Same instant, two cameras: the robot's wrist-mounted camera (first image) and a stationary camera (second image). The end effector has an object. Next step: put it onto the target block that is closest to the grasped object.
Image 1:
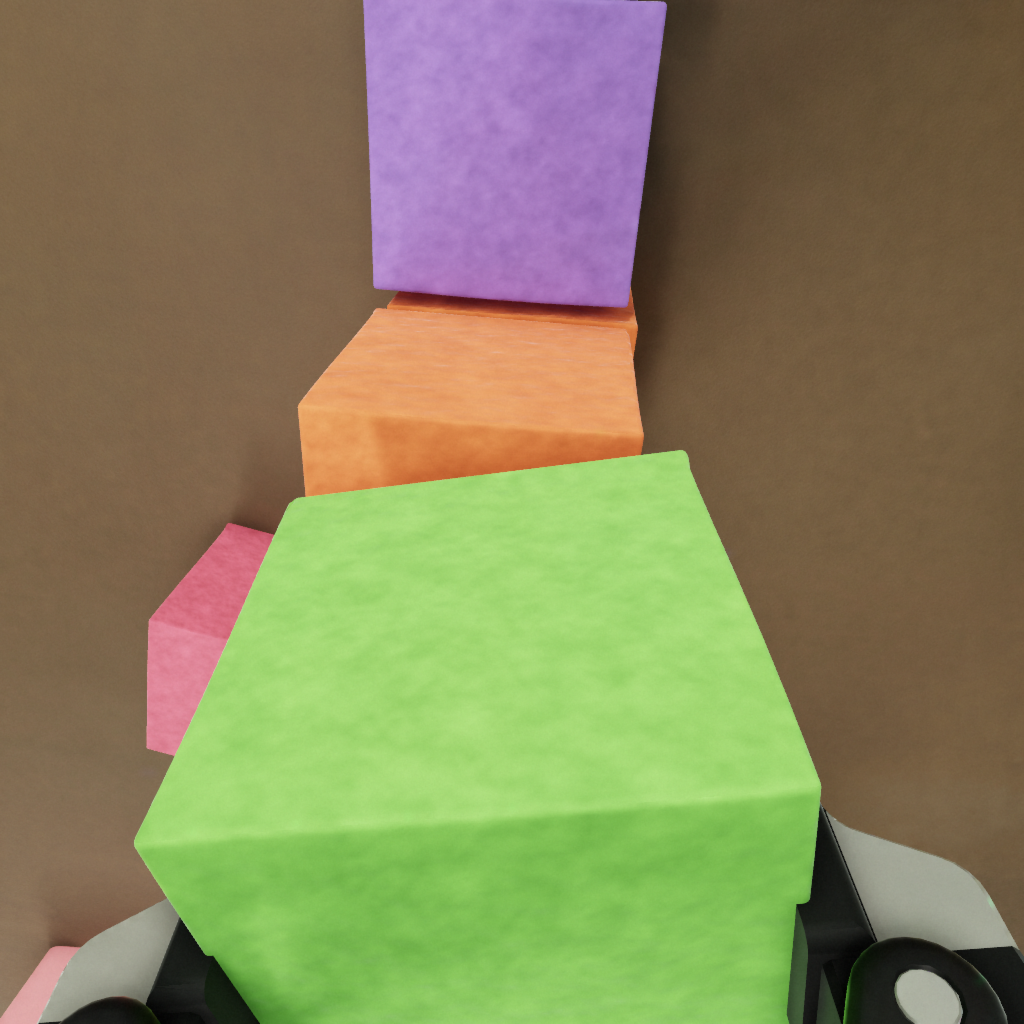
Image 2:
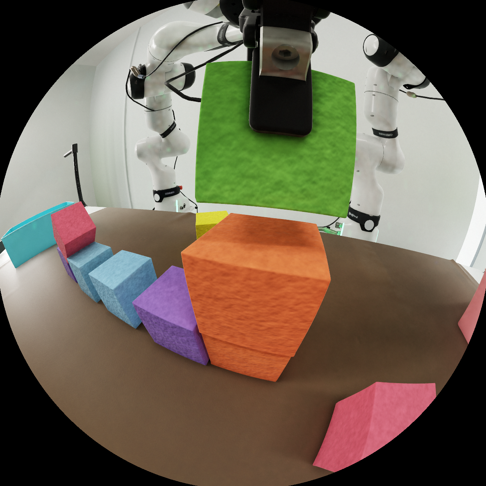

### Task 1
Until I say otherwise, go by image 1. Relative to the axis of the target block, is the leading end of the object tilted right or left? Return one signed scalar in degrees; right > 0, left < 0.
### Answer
-4.1
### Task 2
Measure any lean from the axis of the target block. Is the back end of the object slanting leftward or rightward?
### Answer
It slants rightward.
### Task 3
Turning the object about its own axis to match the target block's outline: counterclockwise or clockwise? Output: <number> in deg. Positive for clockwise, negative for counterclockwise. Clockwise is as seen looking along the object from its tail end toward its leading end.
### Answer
+11.7
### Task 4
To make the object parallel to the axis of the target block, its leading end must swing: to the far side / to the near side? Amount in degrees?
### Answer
Far side, 1.3 degrees
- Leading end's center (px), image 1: (513, 624)
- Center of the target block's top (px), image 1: (463, 565)
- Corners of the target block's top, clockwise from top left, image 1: (293, 403), (646, 434), (603, 699), (316, 671)
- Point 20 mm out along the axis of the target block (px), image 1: (449, 630)
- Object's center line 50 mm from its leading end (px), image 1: (512, 893)
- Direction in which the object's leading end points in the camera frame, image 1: [0.00, -0.53, 0.85]
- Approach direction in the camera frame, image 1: [0.07, -0.50, 0.86]
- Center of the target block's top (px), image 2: (265, 234)
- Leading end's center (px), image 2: (269, 197)
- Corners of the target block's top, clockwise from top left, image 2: (179, 252), (230, 212), (317, 223), (333, 280)
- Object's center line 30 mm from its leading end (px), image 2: (274, 143)
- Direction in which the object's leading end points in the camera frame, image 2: [-0.07, 0.92, 0.40]
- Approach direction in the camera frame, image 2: [-0.02, 0.89, 0.45]
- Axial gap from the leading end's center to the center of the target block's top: 17 mm
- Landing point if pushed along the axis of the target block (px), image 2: (267, 226)
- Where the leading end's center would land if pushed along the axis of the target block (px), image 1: (520, 568)
